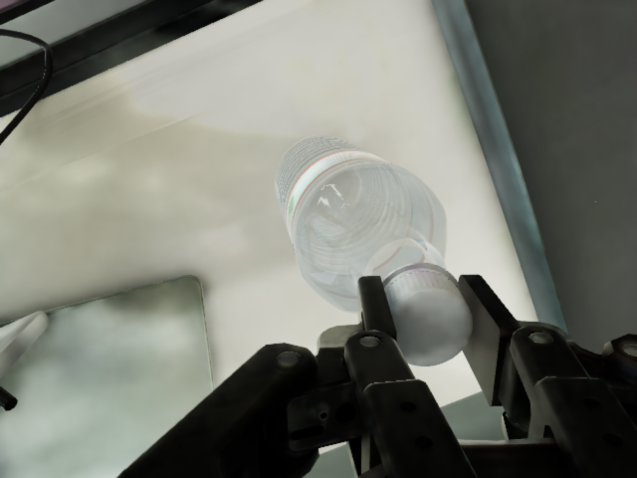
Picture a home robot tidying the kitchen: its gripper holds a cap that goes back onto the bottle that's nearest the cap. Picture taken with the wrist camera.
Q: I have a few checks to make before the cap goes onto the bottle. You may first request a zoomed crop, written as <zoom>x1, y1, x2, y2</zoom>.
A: <zoom>350, 230, 510, 390</zoom>
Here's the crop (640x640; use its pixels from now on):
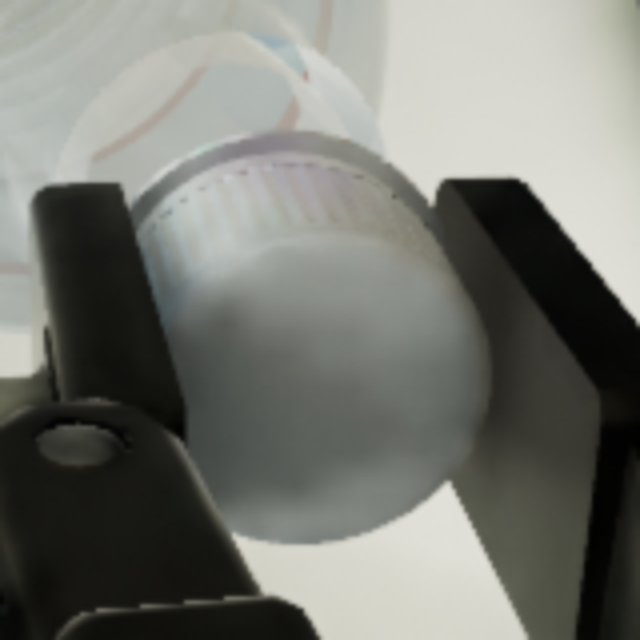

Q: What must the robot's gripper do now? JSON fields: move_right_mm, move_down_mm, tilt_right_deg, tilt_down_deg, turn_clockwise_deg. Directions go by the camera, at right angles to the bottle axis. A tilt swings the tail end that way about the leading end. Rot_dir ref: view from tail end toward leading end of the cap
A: {"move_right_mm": -3.1, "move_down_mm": -6.4, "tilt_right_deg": 7, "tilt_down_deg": -4, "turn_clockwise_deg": 0}

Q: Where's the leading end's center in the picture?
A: (270, 291)

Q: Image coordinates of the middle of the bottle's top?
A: (221, 199)

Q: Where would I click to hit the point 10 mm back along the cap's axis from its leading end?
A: (296, 353)

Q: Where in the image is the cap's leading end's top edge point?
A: (282, 126)

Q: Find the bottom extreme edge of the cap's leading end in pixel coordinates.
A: (260, 447)

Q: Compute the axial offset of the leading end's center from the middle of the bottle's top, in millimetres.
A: 4

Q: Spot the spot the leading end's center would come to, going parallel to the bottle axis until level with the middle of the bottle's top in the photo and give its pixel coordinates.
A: (256, 274)
